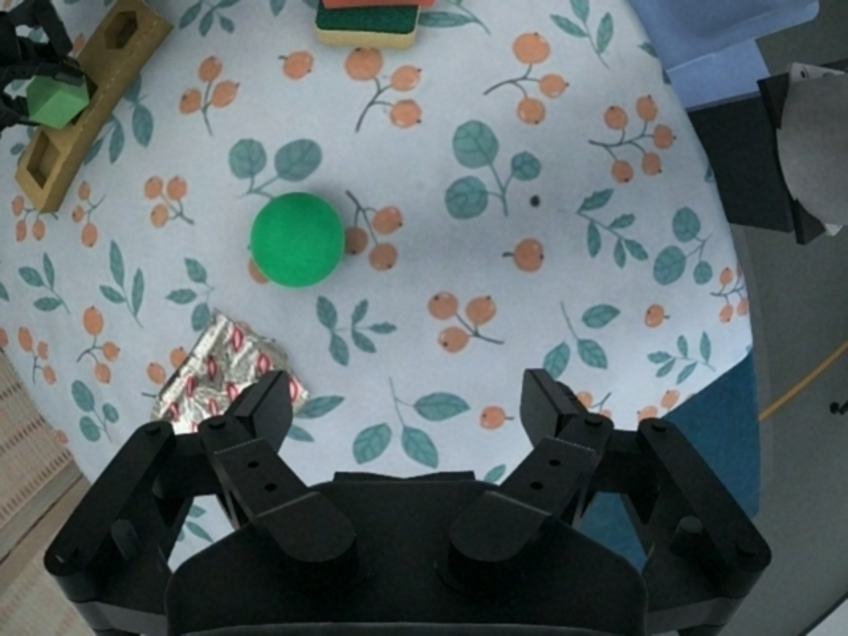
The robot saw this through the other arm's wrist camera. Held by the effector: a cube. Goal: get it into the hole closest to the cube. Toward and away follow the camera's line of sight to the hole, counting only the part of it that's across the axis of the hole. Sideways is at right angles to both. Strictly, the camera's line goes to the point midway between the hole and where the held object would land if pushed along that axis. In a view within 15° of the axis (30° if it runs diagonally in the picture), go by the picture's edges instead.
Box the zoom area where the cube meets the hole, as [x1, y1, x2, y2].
[0, 30, 140, 170]
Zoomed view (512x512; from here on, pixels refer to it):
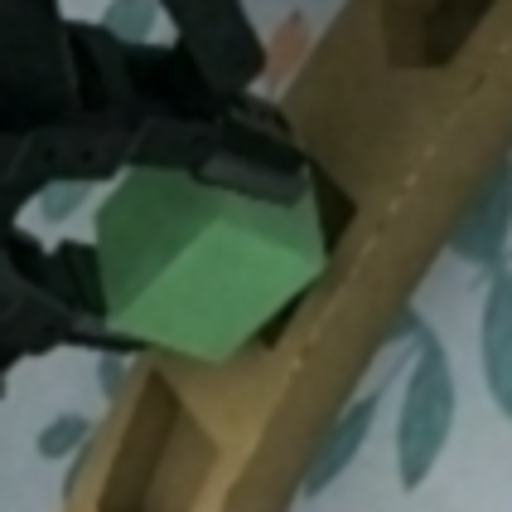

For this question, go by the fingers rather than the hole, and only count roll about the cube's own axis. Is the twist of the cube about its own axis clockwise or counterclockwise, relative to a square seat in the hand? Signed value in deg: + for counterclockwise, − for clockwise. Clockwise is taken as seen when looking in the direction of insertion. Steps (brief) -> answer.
Across its leading end, its midline runs from (208, 305) to (318, 204)
Square in the fingers, that would run from (210, 314) to (315, 196)
So it's rolled about 8° clockwise
So: -8

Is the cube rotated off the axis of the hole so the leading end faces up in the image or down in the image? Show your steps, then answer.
Leading end at (261, 255)
30 mm back along its center line: (176, 218)
If it were straight, that would be at (172, 236)
The difference has a component of 19.2 px up in the image
At about 4.82 px/mm, that's 19.2 / 4.82 = 4.0 mm
Its tail end leans asin(4.0 / 30) = 8° that way, so its leading end points down in the image
So: down

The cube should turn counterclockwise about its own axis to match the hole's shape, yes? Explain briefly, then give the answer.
Across its leading end, its midline runs from (208, 305) to (318, 204)
Matched to the hole, that would run from (215, 324) to (310, 186)
So it's rolled about 21° clockwise
So: yes

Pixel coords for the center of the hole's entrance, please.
(277, 239)

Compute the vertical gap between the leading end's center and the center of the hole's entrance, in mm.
4.7 mm

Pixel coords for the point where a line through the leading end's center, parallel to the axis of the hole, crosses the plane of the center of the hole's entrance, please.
(274, 258)
